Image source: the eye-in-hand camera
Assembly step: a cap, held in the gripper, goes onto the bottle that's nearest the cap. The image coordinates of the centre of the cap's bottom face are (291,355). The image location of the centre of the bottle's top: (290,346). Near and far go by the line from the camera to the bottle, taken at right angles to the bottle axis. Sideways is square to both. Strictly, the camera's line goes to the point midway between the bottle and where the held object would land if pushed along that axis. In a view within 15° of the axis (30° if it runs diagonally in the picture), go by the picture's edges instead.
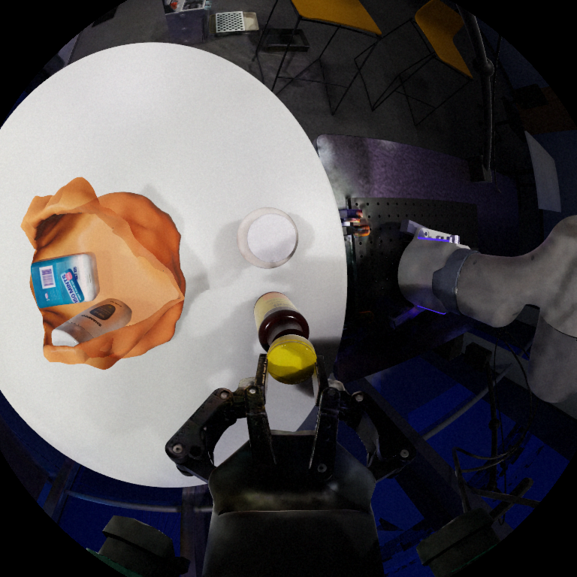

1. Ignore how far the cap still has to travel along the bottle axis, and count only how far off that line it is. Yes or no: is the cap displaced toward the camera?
No

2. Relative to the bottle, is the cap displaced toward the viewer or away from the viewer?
Away from the viewer

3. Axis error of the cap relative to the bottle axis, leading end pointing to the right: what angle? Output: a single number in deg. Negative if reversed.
13

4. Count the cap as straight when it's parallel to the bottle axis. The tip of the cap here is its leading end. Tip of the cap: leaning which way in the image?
Right

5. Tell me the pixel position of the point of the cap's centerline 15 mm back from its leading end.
(291,365)

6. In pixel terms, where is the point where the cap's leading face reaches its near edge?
(282,335)

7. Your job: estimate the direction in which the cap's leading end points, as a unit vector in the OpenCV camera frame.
[0.03, -0.23, 0.97]

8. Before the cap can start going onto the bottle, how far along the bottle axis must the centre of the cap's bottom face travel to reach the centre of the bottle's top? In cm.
0.7 cm

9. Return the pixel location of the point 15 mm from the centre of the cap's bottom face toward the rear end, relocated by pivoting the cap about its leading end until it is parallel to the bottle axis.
(295,365)

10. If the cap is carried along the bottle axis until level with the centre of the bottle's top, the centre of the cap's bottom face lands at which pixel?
(289,351)

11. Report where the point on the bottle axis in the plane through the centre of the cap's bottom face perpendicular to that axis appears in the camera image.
(291,350)
